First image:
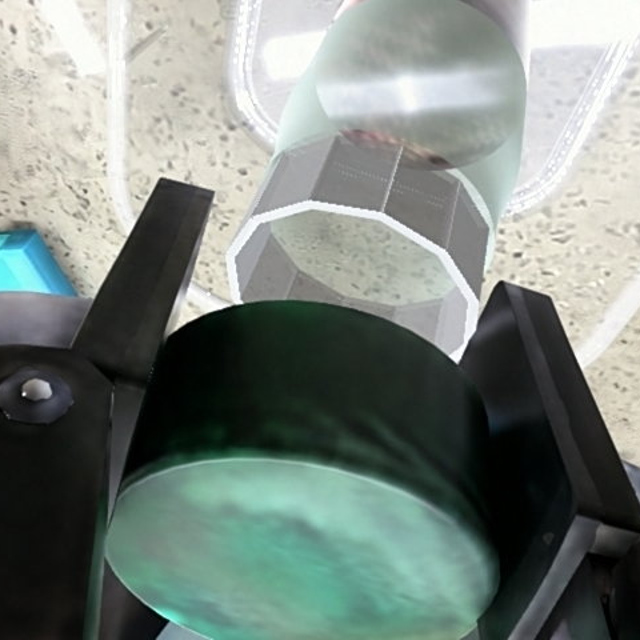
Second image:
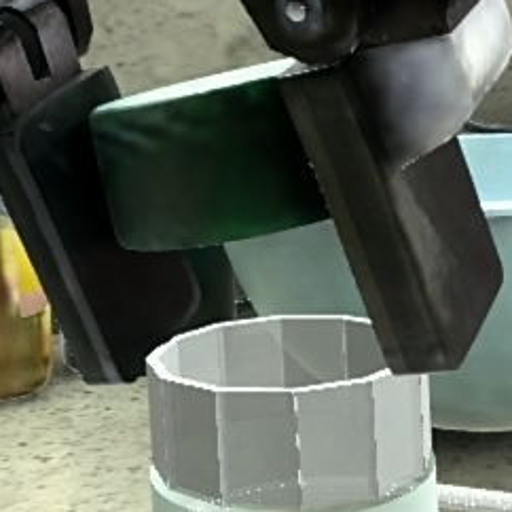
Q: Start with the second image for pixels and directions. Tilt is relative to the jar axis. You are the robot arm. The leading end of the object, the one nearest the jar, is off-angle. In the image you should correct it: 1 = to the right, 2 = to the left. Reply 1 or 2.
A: 2
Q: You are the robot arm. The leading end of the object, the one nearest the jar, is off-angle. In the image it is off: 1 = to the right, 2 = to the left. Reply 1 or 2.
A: 1
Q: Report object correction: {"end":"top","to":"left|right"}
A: {"end":"top","to":"right"}
